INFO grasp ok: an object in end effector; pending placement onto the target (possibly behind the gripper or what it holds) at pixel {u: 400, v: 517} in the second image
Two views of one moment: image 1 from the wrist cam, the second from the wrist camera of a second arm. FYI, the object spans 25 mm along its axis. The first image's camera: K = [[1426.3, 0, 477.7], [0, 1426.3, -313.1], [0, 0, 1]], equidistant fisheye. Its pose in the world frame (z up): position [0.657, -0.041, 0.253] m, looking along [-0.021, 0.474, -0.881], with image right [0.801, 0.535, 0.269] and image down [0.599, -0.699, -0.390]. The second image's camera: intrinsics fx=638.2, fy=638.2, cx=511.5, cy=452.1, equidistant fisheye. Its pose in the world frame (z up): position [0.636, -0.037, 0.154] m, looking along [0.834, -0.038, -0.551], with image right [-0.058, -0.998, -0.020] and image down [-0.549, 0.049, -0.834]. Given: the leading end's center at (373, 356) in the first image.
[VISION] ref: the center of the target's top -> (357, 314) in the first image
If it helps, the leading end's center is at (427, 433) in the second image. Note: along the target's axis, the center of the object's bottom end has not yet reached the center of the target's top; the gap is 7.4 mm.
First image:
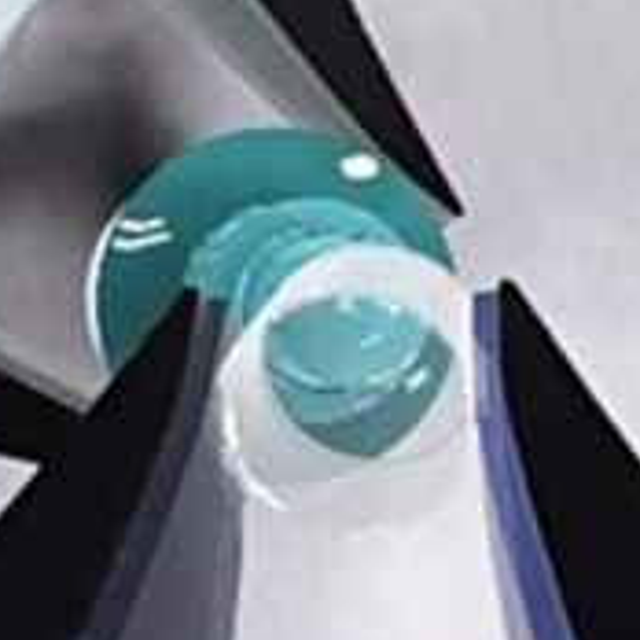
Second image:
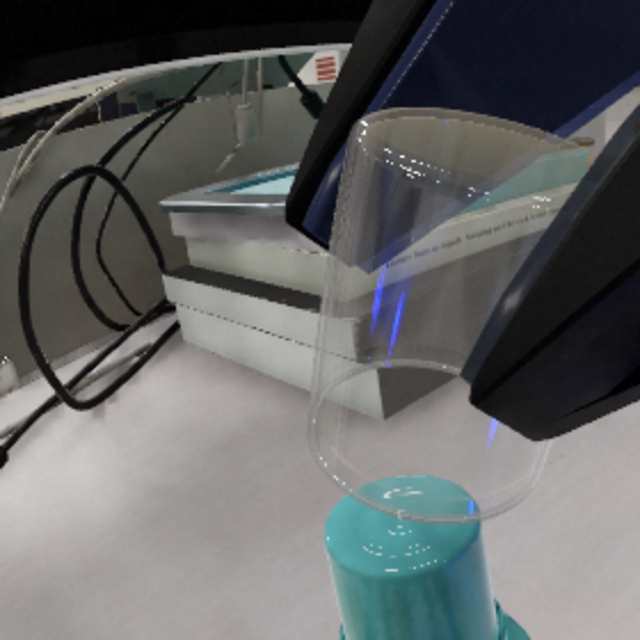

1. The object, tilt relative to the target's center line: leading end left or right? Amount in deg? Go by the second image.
left, 14 degrees
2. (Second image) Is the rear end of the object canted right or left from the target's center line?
right
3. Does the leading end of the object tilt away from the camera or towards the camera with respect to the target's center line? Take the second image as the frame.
away
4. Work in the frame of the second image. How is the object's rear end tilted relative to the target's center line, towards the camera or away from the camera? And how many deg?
towards, 11 degrees
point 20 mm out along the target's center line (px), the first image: (404, 320)
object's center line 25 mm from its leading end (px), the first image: (346, 419)
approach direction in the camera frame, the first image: [-0.27, 0.39, 0.88]
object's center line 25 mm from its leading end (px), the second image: (497, 147)
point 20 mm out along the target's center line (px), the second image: (371, 305)
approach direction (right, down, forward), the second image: [0.02, 0.83, 0.55]
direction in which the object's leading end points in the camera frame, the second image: [-0.25, 0.73, 0.64]
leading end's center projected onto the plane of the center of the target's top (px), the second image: (434, 502)
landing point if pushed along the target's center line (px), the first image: (357, 352)
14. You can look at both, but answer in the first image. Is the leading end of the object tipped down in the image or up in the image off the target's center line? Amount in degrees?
up, 8 degrees
